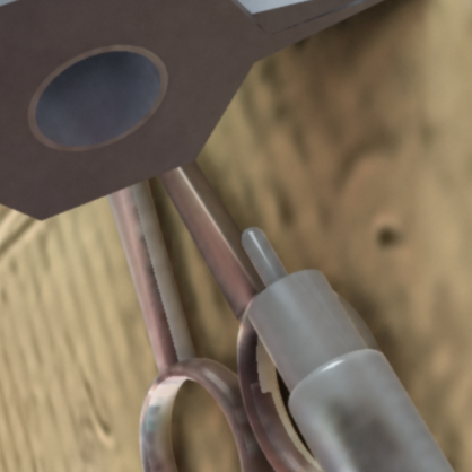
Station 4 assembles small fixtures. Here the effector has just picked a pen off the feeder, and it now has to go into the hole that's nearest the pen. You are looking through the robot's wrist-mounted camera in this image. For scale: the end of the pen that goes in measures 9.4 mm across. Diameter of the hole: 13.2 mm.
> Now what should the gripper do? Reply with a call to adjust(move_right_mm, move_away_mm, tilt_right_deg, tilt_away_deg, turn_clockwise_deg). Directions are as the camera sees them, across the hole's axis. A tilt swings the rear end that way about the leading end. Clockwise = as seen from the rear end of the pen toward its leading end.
adjust(-6.8, -3.1, -1, 0, 0)
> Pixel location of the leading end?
(248, 230)
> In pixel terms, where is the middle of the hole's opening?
(99, 100)
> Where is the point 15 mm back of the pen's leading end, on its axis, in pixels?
(324, 363)
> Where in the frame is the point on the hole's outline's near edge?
(76, 62)
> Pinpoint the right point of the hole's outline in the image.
(158, 69)
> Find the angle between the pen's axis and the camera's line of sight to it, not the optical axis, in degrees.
63
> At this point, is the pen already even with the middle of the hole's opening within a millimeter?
no
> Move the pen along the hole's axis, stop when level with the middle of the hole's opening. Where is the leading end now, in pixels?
(168, 86)
